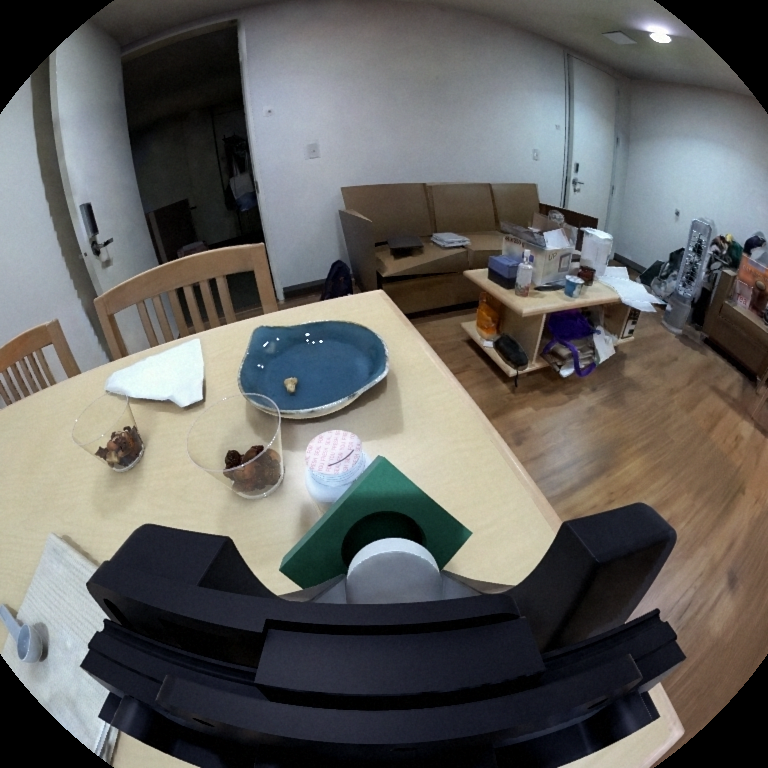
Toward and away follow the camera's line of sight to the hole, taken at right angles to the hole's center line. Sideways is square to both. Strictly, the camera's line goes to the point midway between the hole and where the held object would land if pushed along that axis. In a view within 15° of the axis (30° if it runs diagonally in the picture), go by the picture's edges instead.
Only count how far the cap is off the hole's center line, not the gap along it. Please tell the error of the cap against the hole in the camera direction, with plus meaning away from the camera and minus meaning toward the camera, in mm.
+9 mm
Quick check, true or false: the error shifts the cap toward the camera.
False
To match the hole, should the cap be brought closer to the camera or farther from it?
Closer
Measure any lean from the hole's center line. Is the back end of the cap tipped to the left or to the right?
left
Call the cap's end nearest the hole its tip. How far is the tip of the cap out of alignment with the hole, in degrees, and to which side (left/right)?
9.8 degrees, right
